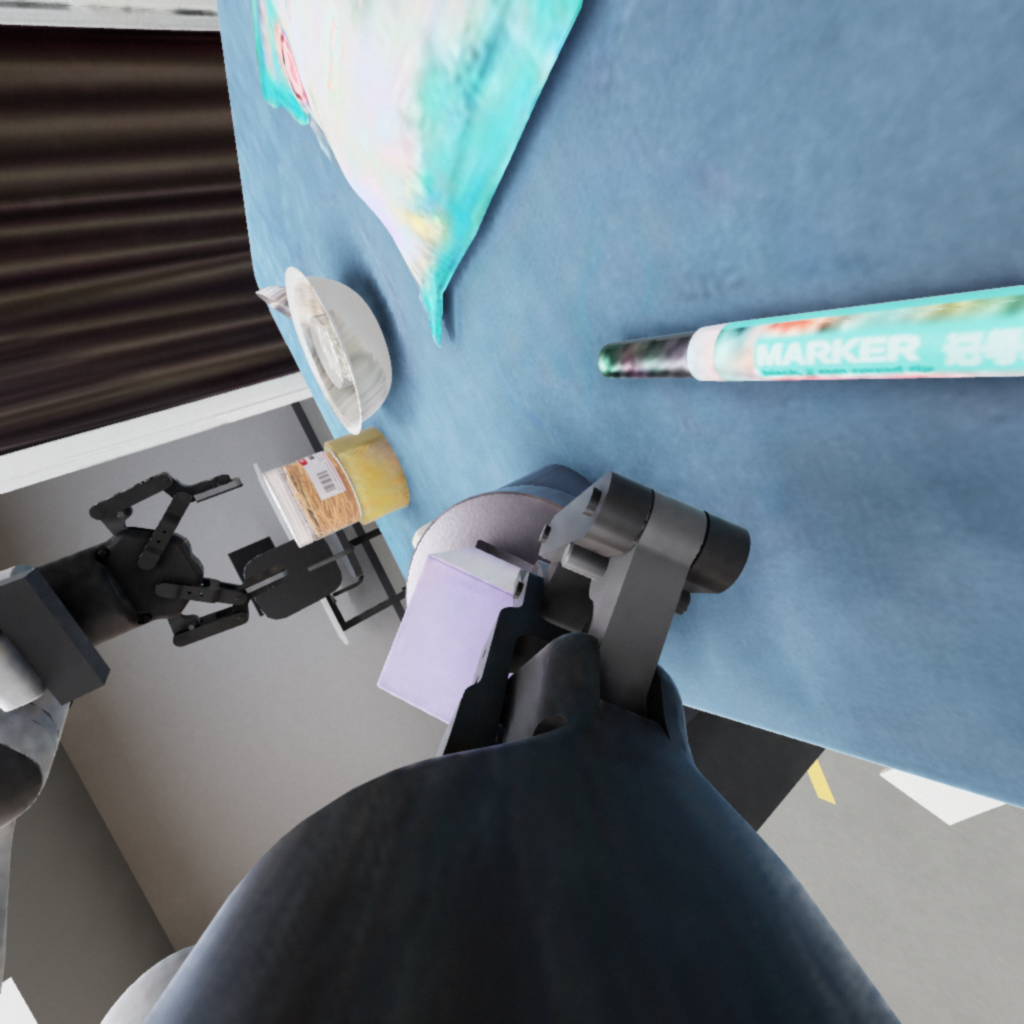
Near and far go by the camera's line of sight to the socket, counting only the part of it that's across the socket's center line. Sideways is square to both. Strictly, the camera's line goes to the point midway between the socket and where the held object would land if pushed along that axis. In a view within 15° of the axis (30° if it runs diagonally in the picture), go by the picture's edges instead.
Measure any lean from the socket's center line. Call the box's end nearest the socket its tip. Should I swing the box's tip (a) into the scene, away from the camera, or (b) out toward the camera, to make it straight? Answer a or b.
b
